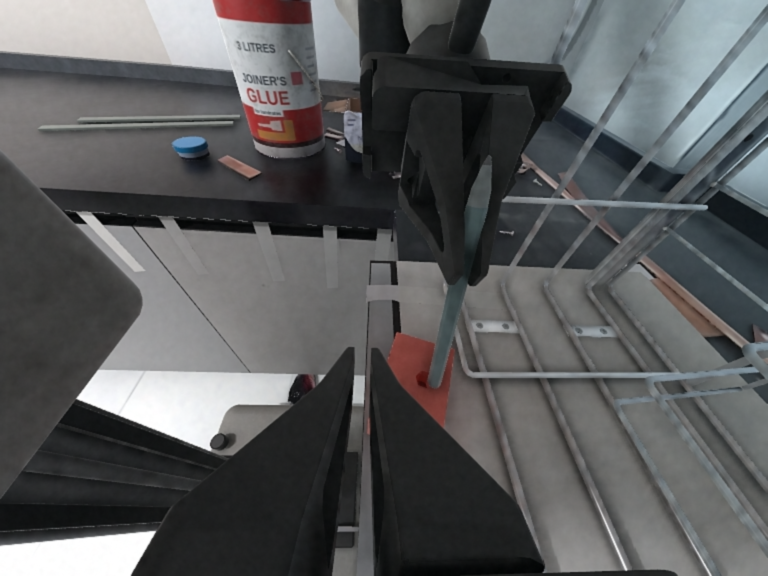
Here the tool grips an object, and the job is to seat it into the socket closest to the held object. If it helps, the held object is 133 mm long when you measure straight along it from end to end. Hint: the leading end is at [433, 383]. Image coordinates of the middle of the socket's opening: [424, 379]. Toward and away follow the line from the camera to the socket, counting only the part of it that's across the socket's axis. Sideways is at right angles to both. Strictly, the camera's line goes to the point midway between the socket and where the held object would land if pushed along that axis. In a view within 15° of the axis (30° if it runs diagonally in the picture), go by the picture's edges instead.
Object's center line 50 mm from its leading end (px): [448, 325]
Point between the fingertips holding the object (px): [466, 281]
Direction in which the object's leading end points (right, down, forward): [-0.05, 0.84, 0.54]
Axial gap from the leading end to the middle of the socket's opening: 3.5 mm
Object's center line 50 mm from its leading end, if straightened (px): [454, 345]
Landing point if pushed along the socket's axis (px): [432, 385]
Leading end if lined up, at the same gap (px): [425, 377]
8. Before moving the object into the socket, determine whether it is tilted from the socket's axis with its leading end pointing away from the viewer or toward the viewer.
Toward
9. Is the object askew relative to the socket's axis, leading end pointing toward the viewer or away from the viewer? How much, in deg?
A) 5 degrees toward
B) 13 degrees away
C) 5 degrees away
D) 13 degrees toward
D
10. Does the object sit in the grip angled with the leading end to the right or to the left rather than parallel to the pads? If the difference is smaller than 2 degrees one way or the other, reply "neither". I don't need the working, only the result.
neither
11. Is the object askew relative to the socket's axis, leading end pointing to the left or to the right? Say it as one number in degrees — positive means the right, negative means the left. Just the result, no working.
9
